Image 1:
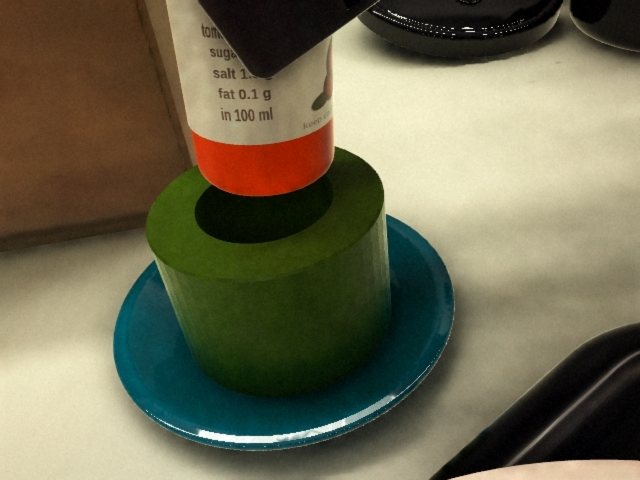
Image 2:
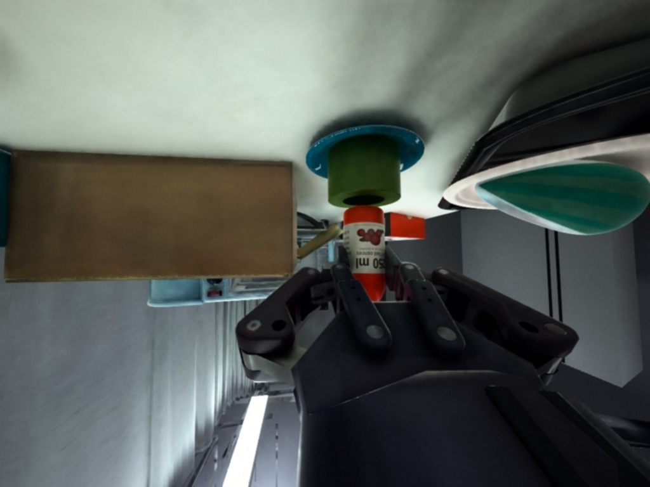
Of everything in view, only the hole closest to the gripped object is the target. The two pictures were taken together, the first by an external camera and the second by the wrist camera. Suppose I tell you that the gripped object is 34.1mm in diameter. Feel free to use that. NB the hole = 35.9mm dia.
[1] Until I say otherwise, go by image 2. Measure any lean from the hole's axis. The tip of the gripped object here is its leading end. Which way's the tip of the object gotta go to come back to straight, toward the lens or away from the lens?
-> Toward
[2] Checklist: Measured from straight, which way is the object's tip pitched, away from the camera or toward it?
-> The tip is pitched 5.5° away from the camera.
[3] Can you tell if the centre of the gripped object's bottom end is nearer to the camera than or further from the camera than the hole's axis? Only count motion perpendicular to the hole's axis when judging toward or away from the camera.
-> Nearer
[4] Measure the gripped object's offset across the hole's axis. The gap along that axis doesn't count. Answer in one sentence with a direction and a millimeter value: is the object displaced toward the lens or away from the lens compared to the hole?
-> It is displaced 2.5 mm toward the lens.
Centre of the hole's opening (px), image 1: (264, 199)
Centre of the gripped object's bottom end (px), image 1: (266, 167)
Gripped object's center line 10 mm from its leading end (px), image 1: (263, 129)
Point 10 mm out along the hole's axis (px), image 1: (256, 165)
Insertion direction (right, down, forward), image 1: [0.12, 0.78, 0.62]
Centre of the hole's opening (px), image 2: (363, 200)
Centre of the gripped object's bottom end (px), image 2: (363, 210)
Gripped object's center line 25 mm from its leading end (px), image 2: (363, 239)
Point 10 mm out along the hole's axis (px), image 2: (363, 212)
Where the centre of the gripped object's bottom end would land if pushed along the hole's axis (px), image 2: (363, 200)
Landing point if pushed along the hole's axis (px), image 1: (272, 195)
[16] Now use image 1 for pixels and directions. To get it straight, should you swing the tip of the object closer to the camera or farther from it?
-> farther
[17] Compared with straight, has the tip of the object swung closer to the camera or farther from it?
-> closer
